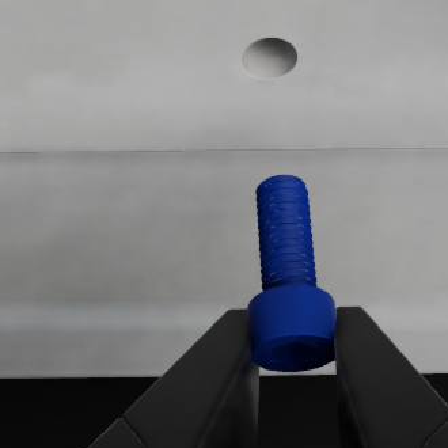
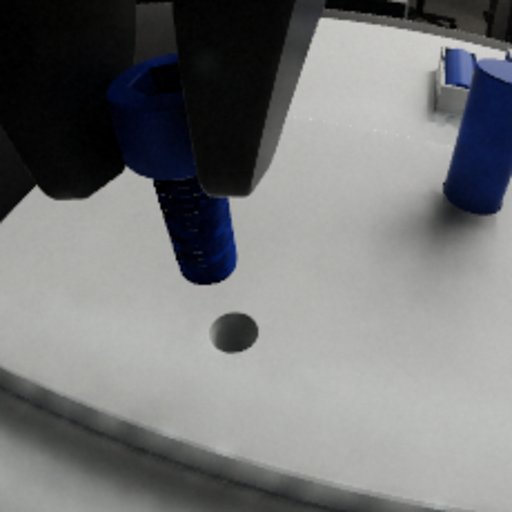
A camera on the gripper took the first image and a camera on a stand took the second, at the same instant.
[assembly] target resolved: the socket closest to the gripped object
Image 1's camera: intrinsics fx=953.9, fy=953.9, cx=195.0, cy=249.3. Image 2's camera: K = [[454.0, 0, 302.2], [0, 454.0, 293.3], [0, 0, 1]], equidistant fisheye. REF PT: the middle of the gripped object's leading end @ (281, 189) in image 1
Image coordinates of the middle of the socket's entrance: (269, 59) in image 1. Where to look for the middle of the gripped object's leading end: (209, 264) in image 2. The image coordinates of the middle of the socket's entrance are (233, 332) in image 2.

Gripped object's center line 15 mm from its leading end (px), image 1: (288, 273)
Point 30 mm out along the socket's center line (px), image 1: (281, 200)
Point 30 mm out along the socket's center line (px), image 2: (213, 203)
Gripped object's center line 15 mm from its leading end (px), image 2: (189, 180)
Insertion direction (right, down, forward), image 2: [-0.02, 0.64, 0.77]
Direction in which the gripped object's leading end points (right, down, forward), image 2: [-0.01, 0.58, 0.82]
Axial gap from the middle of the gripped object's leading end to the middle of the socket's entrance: 23.7 mm
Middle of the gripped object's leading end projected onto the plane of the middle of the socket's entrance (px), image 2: (227, 356)
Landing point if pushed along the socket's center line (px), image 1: (272, 82)
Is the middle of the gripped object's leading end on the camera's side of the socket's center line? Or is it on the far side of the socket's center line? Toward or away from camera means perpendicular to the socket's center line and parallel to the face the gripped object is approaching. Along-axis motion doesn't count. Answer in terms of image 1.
Far side
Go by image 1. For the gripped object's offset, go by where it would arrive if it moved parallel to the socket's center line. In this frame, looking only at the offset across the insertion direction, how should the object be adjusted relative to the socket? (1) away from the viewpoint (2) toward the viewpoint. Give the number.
2
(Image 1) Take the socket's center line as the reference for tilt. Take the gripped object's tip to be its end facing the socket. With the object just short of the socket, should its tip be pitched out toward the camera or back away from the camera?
Back away from the camera
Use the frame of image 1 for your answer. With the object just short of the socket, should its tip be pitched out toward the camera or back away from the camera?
Back away from the camera
